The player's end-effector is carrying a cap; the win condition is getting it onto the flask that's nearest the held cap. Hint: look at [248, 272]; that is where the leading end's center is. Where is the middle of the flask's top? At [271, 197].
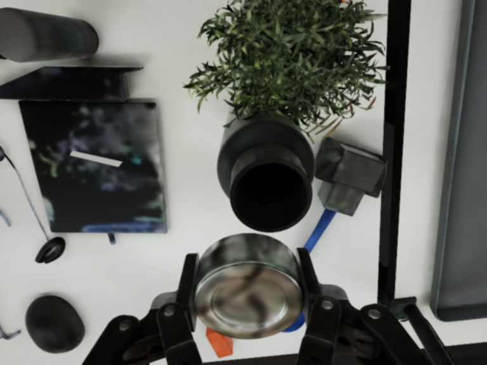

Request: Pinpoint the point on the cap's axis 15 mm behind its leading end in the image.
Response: [248, 293]
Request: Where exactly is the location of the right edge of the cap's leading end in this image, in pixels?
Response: [298, 268]
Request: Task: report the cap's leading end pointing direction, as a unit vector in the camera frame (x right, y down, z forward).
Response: [-0.01, -0.48, 0.88]
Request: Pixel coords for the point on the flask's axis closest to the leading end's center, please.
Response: [275, 217]
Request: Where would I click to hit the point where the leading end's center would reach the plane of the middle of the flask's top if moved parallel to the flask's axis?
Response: [247, 248]
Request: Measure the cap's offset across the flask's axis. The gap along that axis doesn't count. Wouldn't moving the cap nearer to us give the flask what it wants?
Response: Yes
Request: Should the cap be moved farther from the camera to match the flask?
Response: No
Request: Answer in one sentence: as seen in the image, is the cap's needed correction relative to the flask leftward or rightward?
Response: Its needed correction is rightward.
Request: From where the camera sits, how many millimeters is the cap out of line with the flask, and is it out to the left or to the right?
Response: 17.5 mm, to the left
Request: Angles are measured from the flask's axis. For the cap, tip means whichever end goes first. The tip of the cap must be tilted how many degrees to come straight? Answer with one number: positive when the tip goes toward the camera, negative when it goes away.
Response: -5.5°
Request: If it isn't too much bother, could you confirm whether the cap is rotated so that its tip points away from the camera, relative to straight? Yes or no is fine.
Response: No
